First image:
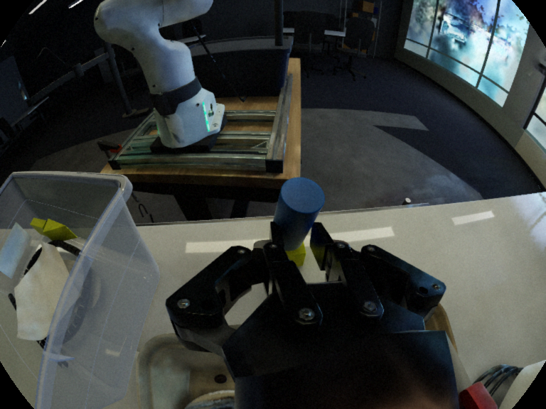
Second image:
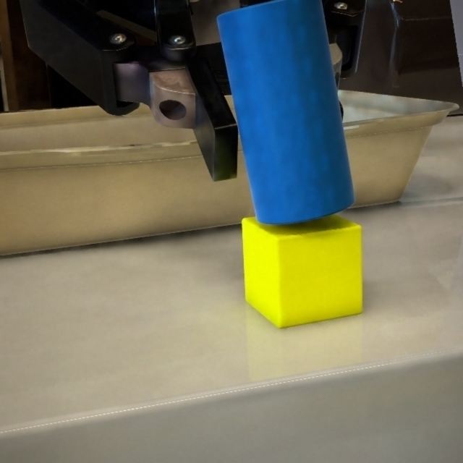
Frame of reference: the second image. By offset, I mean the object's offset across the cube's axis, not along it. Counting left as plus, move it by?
1.9 mm

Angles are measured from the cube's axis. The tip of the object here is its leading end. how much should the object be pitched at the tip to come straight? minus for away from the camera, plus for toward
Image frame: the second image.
-2°

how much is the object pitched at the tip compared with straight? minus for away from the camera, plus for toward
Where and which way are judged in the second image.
+2°

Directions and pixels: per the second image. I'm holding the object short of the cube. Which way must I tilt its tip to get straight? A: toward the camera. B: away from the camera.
B

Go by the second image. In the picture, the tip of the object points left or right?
right

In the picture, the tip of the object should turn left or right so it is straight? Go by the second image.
left

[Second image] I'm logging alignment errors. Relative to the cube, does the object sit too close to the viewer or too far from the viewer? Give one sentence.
It sits too close to the viewer.

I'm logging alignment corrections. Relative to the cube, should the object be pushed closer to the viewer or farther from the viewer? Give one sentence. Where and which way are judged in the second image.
It should be pushed farther from the viewer.
